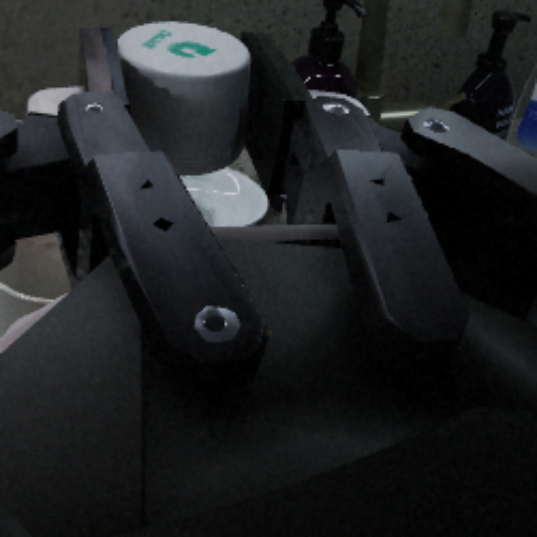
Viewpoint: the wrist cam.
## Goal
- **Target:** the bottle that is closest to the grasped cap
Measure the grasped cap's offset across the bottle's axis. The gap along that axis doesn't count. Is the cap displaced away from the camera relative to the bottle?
Yes
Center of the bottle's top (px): (165, 222)
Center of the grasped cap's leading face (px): (173, 137)
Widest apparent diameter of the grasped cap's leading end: 140 px
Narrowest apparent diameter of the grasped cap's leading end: 72 px
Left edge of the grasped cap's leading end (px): (103, 129)
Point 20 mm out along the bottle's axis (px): (174, 148)
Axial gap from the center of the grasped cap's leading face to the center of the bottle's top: 15.6 mm
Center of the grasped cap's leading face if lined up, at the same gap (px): (172, 165)
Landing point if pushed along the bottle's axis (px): (166, 193)
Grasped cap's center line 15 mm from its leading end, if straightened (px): (180, 79)
